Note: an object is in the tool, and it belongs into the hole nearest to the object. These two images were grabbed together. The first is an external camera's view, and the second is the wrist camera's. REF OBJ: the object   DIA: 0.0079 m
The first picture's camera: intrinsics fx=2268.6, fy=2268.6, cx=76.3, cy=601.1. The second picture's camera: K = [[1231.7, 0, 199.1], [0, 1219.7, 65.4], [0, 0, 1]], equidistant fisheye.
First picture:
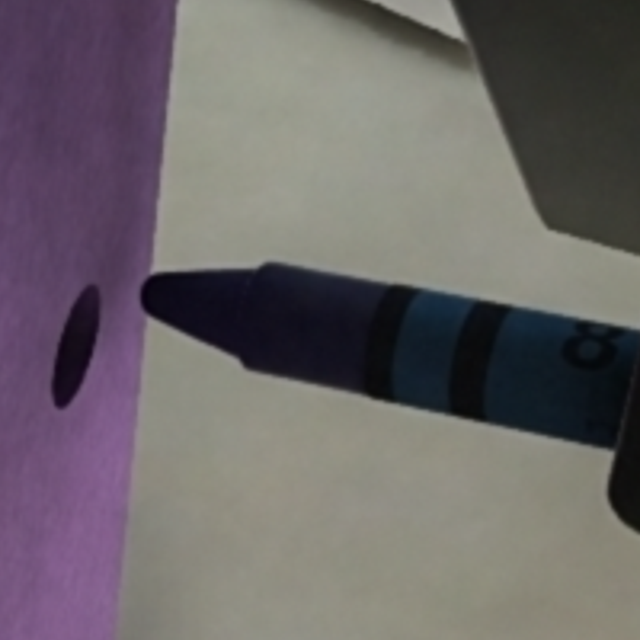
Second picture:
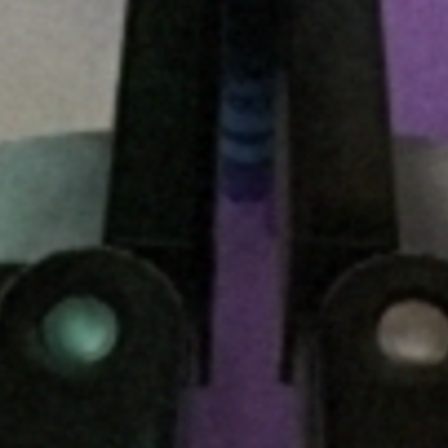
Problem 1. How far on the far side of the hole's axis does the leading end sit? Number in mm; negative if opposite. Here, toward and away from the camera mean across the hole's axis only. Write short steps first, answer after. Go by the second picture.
The second picture: leading end at [243, 207], hole at [295, 213]
The first picture: leading end at [142, 292], hole at [76, 346]
Let g be the gap along the axis, d the offset away from the second picture's camera, and s the offset to the right in the second picture
s ≈ -6.2 mm
In the second picture it looks 1.0 mm out along the axis: 0.55 g + 0.83 d + 0.03 s = 1.0
In the first picture it looks 3.5 mm out along the axis: 0.96 g + 0.21 d - 0.17 s = 3.5
Solving: g = 2.6 mm, d = -0.3 mm
Final answer: -0.3

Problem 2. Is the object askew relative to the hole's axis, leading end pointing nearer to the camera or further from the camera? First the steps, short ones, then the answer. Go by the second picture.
If it were straight, the object would be seen about 34° from end-on
It's seen about 24° from end-on
Its tail end leans 34 - 24 = 10° nearer to the camera, so its leading end points further from the camera
Final answer: further

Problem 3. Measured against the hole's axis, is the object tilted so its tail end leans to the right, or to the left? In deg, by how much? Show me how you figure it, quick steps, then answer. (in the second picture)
Leading end at [243, 207]
30 mm back along its center line: [249, 84]
If it were straight, that would be at [227, 44]
The difference has a component of 19.5 px to the right
At about 9.95 px/mm, that's 19.5 / 9.95 = 2.0 mm
Its tail end leans asin(2.0 / 30) = 4° that way, so its leading end points to the left
Final answer: right, 4°
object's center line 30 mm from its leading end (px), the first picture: [550, 375]
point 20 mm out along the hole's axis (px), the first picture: [349, 423]
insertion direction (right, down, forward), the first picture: [-0.93, -0.29, 0.24]
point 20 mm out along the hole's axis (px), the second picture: [291, 114]
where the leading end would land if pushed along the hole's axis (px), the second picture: [245, 218]
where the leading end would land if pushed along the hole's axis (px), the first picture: [108, 282]
